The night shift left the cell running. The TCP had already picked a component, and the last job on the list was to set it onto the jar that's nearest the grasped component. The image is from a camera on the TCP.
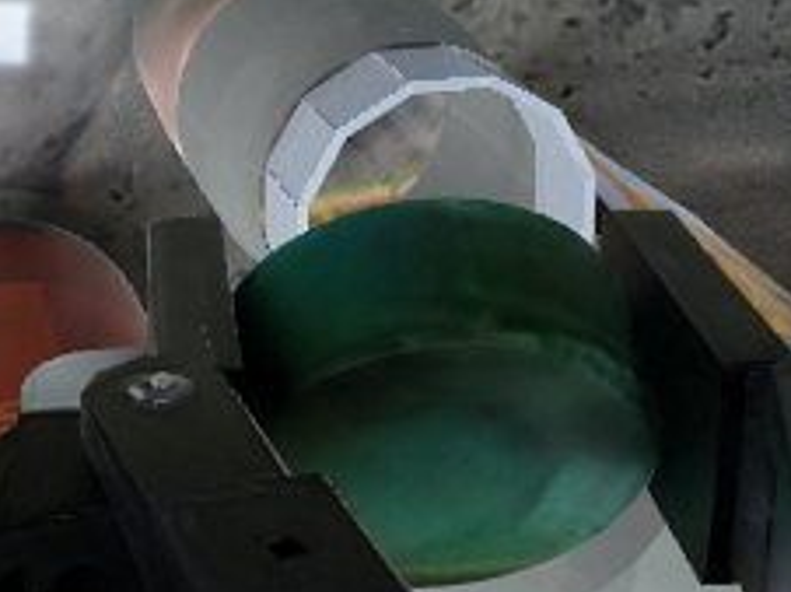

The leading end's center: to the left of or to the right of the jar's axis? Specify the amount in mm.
left, 10.6 mm

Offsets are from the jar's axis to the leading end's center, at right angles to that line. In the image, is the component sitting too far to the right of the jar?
No

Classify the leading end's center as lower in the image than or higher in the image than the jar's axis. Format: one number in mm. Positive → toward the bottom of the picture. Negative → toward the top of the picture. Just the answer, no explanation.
+3.6

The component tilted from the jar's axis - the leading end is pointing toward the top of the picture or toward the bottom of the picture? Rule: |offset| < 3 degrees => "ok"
up

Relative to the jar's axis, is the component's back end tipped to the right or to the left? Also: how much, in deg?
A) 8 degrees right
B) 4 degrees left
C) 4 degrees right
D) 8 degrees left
D

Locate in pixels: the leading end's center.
(414, 334)

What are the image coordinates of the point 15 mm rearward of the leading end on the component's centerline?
(437, 456)

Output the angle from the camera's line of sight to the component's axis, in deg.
51 degrees

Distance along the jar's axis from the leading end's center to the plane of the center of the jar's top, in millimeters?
18.9 mm

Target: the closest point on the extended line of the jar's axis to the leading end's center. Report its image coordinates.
(514, 294)

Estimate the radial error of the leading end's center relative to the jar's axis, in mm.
11.2 mm
